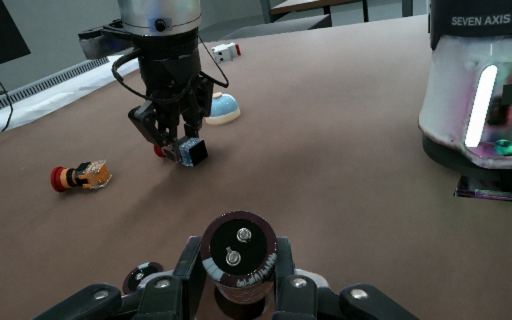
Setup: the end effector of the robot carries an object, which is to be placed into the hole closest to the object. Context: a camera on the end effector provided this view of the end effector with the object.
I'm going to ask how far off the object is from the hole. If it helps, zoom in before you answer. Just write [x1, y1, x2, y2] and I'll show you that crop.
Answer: [180, 190, 310, 320]
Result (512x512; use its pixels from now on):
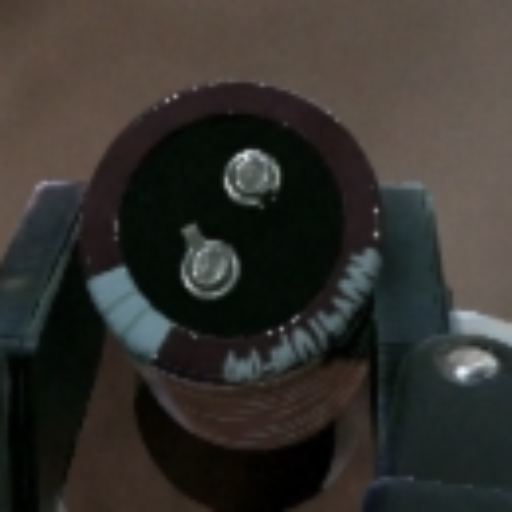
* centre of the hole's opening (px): [251, 388]
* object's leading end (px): [256, 323]
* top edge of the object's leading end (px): [258, 206]
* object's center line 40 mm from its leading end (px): [234, 236]
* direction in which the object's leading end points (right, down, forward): [0.03, 0.50, 0.86]
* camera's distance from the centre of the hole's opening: 20.0 cm
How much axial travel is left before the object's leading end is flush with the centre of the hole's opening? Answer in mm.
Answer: Can't tell exactly when looking along the axis: roughly 2 to 23 mm. A side view would help.
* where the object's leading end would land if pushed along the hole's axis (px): [244, 356]
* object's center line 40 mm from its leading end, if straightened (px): [292, 228]
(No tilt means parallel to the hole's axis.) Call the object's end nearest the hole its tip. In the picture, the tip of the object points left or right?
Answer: right
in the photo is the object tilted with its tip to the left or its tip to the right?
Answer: right
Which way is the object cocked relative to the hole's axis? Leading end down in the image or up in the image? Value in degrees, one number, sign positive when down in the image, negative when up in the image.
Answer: -1.3
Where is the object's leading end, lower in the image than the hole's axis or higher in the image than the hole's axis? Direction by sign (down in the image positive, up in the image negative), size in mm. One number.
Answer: -4.2
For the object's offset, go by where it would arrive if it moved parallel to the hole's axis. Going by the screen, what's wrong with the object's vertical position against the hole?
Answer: It's high
